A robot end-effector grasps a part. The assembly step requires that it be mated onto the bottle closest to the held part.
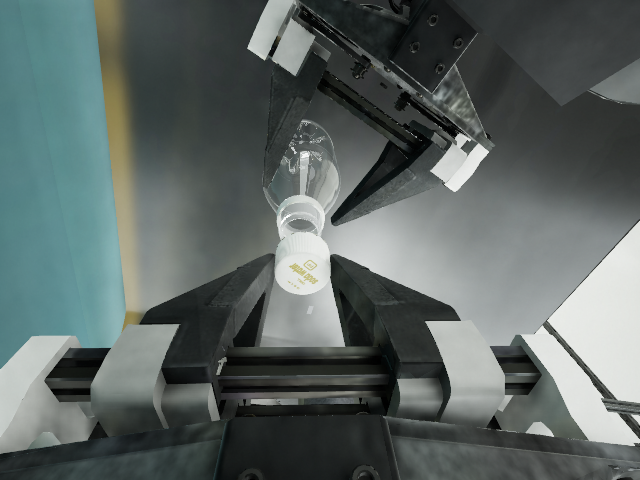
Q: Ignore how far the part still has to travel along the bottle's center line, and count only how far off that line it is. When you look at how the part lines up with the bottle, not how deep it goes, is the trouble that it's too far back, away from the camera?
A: Yes
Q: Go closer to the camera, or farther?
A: Closer.
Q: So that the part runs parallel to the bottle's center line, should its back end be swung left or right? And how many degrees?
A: left, 0.5°
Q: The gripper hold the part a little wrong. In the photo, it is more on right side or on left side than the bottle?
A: Right side
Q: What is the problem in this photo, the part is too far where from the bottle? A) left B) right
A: B
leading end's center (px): [302, 253]
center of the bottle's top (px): [300, 235]
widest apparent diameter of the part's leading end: 54 px
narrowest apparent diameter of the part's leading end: 43 px
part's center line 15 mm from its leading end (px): [302, 270]
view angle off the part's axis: 36.3°
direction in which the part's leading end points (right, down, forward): [-0.05, -0.55, 0.83]
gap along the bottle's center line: 14 mm
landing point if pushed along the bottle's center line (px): [302, 241]
